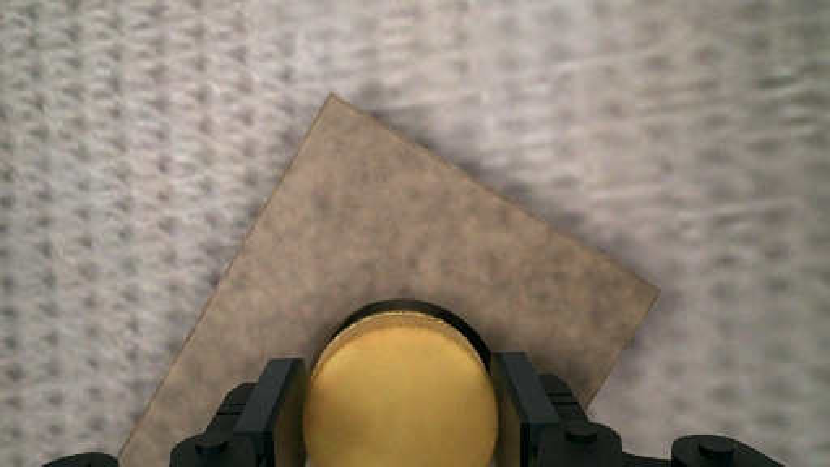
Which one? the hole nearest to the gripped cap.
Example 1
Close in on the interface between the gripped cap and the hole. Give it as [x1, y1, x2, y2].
[200, 47, 620, 467]
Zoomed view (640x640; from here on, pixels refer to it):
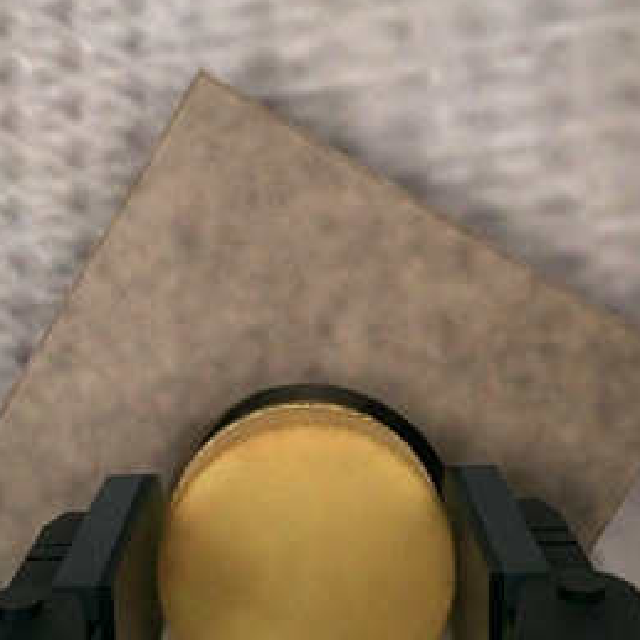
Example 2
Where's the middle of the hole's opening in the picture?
(309, 537)
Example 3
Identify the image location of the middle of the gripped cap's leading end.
(305, 538)
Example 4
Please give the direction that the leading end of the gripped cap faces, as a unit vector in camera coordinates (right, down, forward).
[-0.04, -0.03, 1.00]
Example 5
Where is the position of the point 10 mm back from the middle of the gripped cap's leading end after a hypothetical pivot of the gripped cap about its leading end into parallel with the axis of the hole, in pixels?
(293, 554)
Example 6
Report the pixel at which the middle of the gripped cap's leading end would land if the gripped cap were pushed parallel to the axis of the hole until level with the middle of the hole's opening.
(310, 531)
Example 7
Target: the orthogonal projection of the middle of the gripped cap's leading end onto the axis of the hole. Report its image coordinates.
(304, 543)
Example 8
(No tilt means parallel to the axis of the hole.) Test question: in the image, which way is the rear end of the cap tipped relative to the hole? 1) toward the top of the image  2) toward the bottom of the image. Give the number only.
2
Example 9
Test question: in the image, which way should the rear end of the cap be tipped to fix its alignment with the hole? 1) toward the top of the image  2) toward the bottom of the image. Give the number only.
1
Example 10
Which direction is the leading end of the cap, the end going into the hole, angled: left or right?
left
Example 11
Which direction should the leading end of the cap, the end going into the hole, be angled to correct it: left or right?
right
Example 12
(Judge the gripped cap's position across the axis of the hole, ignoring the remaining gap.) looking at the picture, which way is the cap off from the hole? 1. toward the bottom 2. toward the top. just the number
2
